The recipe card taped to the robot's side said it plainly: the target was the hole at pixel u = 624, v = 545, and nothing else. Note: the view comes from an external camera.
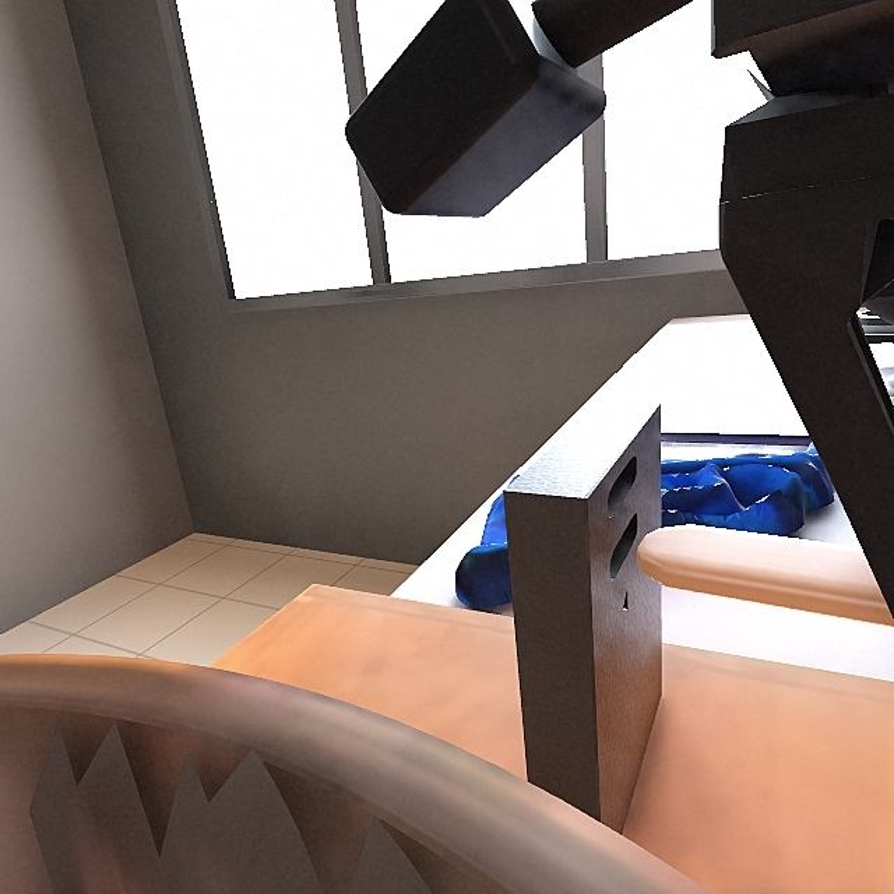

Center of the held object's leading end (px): (642, 548)
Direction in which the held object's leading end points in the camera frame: [-0.84, -0.04, 0.55]
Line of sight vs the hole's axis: 78 deg
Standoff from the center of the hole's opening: 2.8 mm
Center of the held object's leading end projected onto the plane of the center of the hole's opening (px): (629, 546)
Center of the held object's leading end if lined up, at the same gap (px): (637, 546)
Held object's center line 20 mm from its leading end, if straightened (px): (739, 560)

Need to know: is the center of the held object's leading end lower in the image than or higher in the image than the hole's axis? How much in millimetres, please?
0.1 mm lower

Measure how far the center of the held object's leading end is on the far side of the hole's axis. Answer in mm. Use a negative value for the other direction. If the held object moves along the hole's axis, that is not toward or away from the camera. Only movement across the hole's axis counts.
5.4

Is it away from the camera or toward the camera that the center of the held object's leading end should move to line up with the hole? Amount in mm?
5.4 mm toward

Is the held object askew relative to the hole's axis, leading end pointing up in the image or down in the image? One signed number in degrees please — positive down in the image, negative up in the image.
0

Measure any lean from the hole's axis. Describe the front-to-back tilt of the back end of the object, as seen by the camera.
Leaning toward the camera

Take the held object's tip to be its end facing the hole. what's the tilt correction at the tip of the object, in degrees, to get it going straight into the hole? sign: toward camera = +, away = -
+4°
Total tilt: 4 deg
